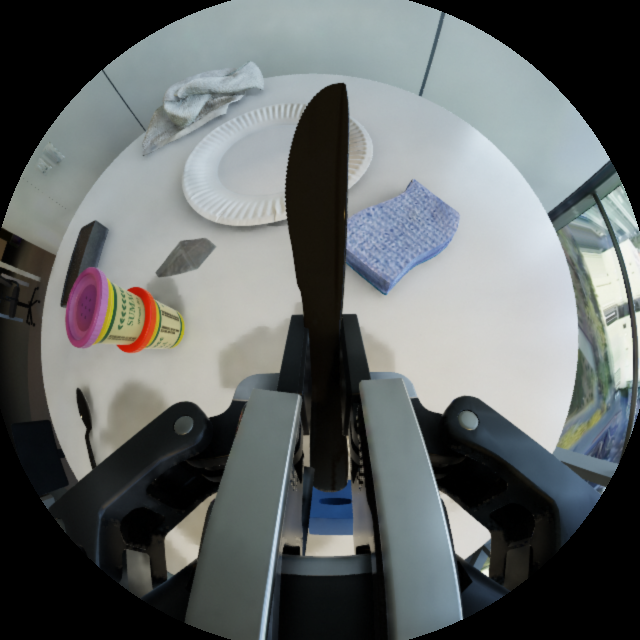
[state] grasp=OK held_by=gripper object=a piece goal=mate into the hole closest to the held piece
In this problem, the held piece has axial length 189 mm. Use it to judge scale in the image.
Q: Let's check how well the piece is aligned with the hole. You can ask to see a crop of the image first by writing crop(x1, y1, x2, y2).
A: crop(270, 380, 410, 520)
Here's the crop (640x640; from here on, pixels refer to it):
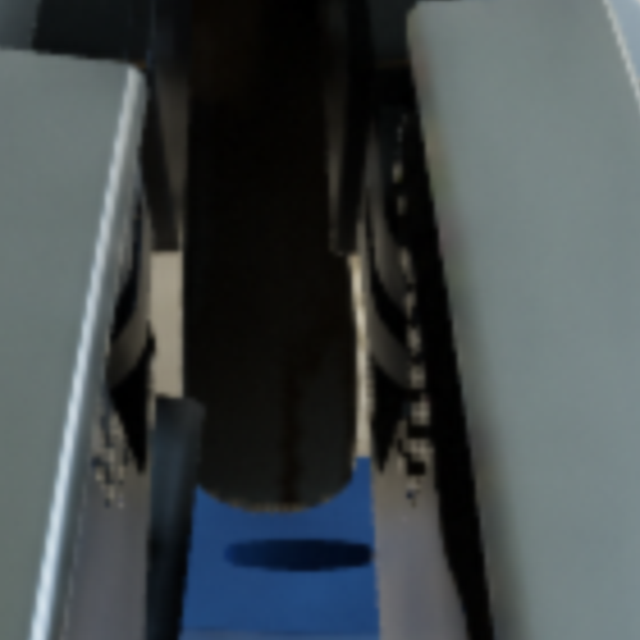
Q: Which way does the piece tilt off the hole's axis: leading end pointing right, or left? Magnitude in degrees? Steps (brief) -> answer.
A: Leading end at (271,508)
50 mm back along its center line: (271,253)
If it were straight, that would be at (277,248)
The difference has a component of 6.3 px left
At about 10.45 px/mm, that's 6.3 / 10.45 = 0.6 mm
Its tail end leans asin(0.6 / 50) = 1° that way, so its leading end points right
=> right, 1 degree
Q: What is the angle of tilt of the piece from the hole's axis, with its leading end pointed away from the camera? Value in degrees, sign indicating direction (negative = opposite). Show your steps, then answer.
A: Leading end at (271,508)
50 mm back along its center line: (271,253)
If it were straight, that would be at (277,248)
The difference has a component of 5.0 px toward the camera
At about 7.1 px/mm, that's 5.0 / 7.1 = 0.7 mm
Its tail end leans asin(0.7 / 50) = 1° that way, so its leading end points away from the camera
=> 1
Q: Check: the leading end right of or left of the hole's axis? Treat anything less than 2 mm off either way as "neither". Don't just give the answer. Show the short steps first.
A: Leading end at (271,508), hole at (299,555)
Gap along the axis ≈ 27.1 mm
Pushed straight in, it lands at (269,594)
Its miss has a component of 27.7 px left
Scale that way ≈ 6.89 px/mm
Offset = 27.7 / 6.89 = 4.0 mm
=> left
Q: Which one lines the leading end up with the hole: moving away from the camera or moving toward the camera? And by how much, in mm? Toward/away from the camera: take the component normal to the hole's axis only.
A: away, 7.4 mm
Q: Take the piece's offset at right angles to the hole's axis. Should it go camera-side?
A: No.
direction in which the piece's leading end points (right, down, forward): [0.03, 0.96, 0.29]
